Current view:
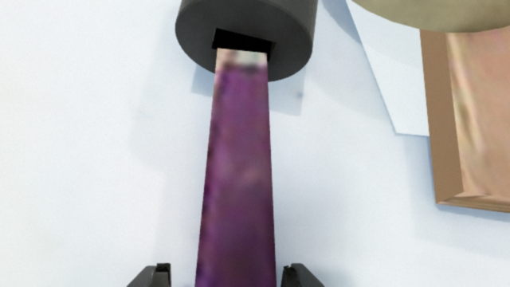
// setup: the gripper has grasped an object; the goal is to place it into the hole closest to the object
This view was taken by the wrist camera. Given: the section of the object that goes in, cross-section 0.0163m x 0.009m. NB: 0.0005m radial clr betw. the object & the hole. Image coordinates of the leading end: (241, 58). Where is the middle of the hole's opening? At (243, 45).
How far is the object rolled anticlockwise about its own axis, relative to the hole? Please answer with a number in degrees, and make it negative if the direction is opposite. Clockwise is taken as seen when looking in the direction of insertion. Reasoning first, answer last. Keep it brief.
Across its leading end, its midline runs from (217, 57) to (265, 60)
Matched to the hole, that would run from (217, 55) to (264, 61)
So it's rolled about 7° anticlockwise
So: 7

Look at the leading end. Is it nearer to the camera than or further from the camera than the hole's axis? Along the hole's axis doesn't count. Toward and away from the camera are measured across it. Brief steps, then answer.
Leading end at (241, 58), hole at (243, 45)
Gap along the axis ≈ 2.3 mm
Pushed straight in, it lands at (242, 52)
Its miss has a component of 6.6 px further from the camera
Scale that way ≈ 2.07 px/mm
Offset = 6.6 / 2.07 = 3.2 mm
So: Further

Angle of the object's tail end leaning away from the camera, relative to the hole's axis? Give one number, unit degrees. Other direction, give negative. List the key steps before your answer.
If it were straight, the object would be seen about 56° from end-on
It's seen about 55° from end-on
Its tail end leans 56 - 55 = 1° nearer to the camera, so its leading end points further from the camera
So: -1

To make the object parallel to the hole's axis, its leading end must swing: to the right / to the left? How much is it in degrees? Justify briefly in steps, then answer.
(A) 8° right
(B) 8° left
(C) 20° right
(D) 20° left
Leading end at (241, 58)
50 mm back along its center line: (236, 232)
If it were straight, that would be at (208, 230)
The difference has a component of 27.4 px to the right
At about 4.16 px/mm, that's 27.4 / 4.16 = 6.6 mm
Its tail end leans asin(6.6 / 50) = 8° that way, so its leading end points to the left
So: A

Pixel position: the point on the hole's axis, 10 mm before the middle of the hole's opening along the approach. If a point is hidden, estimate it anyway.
(237, 75)

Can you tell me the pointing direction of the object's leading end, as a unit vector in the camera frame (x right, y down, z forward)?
[0.01, -0.91, 0.41]

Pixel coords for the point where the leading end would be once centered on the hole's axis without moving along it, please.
(241, 52)
